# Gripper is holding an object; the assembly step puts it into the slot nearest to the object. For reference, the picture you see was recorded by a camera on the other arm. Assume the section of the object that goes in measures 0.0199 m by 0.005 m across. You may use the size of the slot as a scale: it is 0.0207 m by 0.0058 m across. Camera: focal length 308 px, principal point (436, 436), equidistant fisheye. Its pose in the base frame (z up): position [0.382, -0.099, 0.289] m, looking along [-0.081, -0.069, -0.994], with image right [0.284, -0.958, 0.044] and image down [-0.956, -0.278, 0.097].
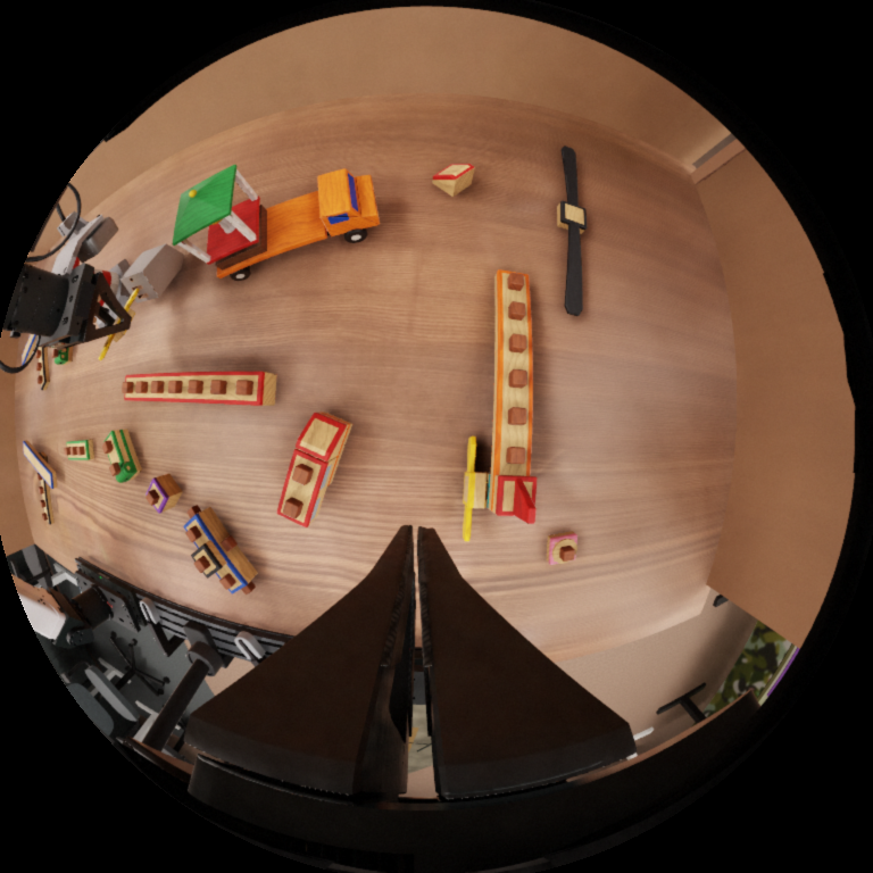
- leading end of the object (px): (136, 290)
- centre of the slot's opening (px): (137, 288)
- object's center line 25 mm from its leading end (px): (127, 306)
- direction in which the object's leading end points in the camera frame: [0.02, -0.94, 0.34]
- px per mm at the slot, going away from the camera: 0.4
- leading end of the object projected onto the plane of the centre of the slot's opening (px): (138, 288)

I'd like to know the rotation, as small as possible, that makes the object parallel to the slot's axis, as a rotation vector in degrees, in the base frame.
[-2, 4, -2]

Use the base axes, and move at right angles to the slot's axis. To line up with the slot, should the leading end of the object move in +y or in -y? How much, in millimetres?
Can't tell exactly from this view: probably between 8 mm -y and 3 mm +y. I'd look again from closer, or from another side.

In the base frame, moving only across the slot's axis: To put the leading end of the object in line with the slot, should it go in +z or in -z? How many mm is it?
+z, 1 mm

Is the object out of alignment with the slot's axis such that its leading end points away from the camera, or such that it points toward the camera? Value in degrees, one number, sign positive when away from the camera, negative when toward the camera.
0

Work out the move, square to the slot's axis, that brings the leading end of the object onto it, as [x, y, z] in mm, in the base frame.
[0.5, 1.1, 1.2]

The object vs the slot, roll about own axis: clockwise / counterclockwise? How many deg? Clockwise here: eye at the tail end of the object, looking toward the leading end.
Unclear from this view: probably between 0° and 32° counterclockwise. A closer look or another angle would help.

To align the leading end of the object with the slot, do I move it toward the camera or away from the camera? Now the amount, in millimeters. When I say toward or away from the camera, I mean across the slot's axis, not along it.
Unclear from this view: probably between 4 mm toward and 8 mm away. I'd look again from closer, or from another side.

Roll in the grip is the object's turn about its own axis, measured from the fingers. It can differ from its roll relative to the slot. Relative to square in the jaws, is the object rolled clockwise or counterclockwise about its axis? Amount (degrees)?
Can't tell exactly from this view: somewhere between 7° counterclockwise and 38° counterclockwise. A closer look or another angle would help.

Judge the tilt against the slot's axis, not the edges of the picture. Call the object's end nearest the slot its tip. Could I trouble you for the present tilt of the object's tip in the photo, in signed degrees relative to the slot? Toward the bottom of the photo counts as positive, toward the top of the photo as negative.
-4°

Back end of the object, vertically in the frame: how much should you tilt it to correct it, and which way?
4°, up
